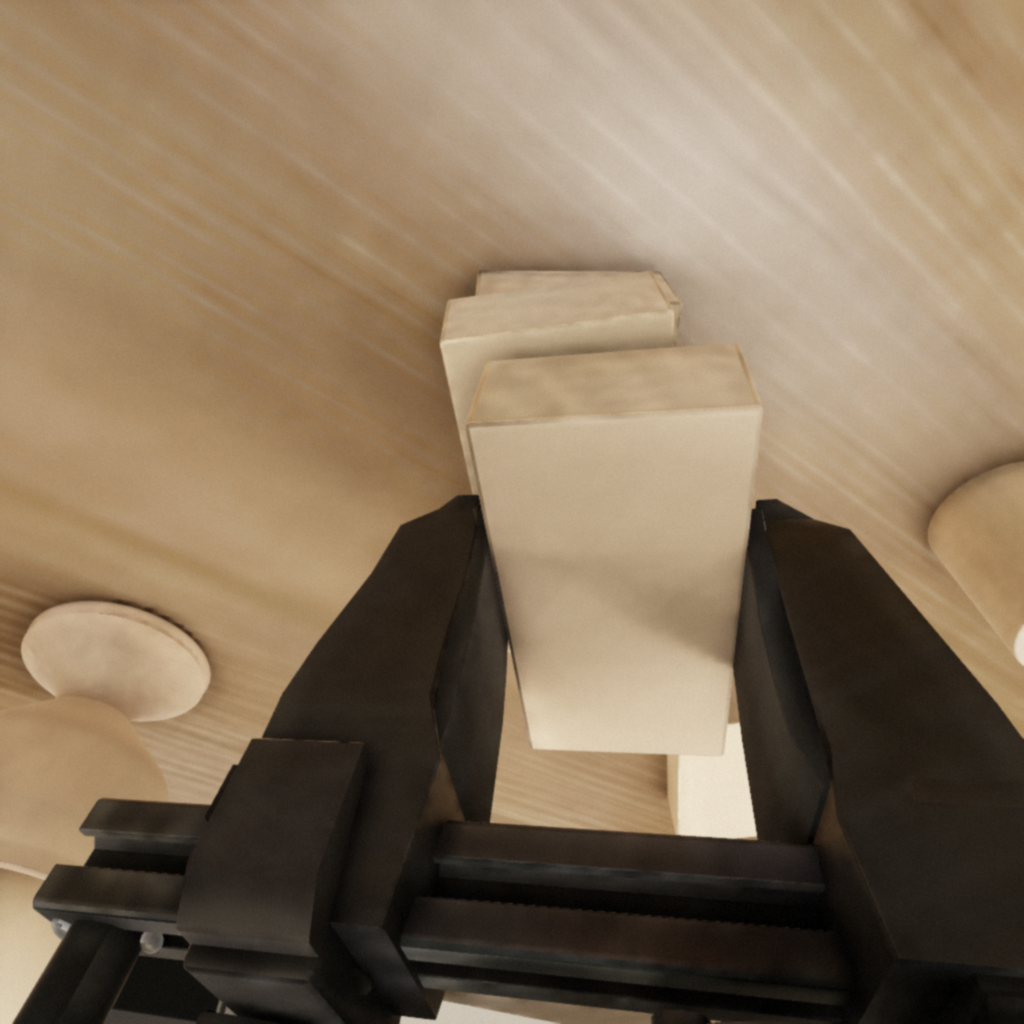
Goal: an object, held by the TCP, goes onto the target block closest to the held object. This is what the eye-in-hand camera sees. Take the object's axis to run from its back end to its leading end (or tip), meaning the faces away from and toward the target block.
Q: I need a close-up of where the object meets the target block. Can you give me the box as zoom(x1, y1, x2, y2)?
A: zoom(320, 200, 890, 770)
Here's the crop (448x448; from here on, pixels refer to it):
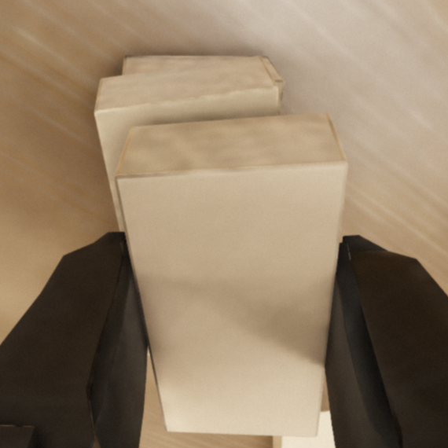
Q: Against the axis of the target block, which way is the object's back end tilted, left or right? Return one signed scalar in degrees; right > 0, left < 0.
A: -8
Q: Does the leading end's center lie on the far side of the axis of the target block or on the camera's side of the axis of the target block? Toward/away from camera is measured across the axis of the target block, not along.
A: far side
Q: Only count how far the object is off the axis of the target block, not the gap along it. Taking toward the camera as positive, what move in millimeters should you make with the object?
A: 2.2 mm
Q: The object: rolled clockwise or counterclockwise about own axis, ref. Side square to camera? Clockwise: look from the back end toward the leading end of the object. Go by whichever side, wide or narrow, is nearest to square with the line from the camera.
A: counterclockwise
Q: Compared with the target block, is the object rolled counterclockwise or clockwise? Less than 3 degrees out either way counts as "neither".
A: neither
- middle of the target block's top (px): (200, 248)
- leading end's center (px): (233, 270)
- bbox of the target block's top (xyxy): [91, 83, 280, 358]
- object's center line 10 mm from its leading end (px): (233, 309)
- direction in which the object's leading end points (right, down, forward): [0.12, -0.61, 0.78]
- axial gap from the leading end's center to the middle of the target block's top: 5.5 mm
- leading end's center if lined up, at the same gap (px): (203, 267)
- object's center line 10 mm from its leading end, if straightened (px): (242, 309)
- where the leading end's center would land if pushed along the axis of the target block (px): (229, 251)
